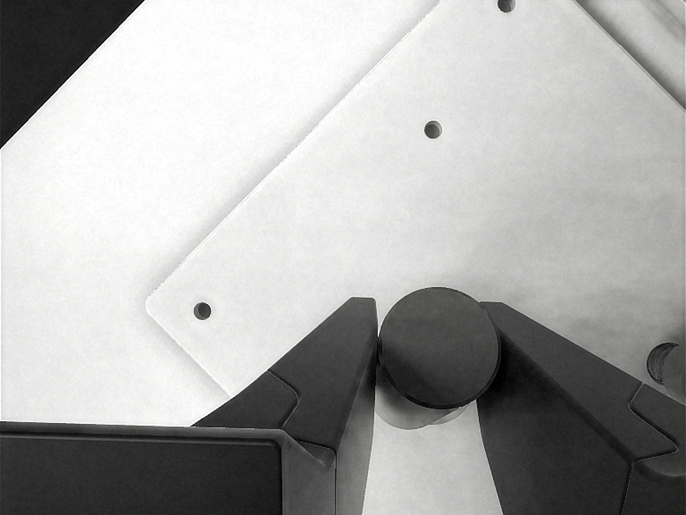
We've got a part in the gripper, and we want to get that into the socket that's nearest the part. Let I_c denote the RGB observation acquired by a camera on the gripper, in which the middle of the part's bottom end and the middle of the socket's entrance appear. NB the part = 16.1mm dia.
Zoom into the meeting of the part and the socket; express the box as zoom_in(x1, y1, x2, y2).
zoom_in(250, 215, 550, 515)
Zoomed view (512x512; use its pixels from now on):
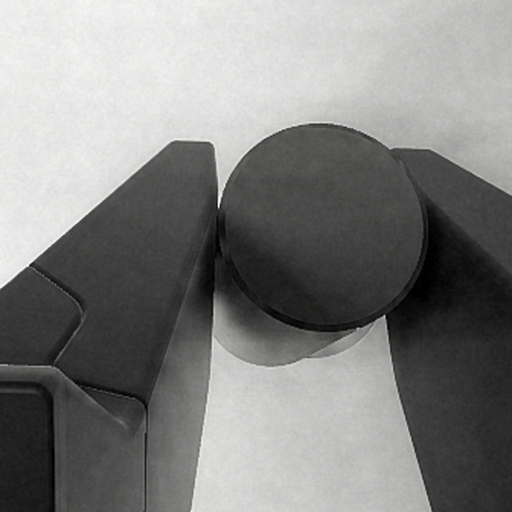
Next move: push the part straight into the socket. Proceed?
No. Tilt the part's tail end 18 degrees down in the image, pivoting on its leading end. Move the part 0.60 cm right and 0.08 cm down in the image. Then guide it straight in.
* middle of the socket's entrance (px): (312,288)
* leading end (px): (269,295)
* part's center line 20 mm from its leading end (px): (286,273)
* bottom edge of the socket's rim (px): (312,358)
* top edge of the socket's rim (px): (313,218)
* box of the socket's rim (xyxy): [243, 218, 382, 357]
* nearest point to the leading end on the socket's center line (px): (321,302)
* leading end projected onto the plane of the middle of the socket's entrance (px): (263,281)
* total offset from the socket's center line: 0.61 cm
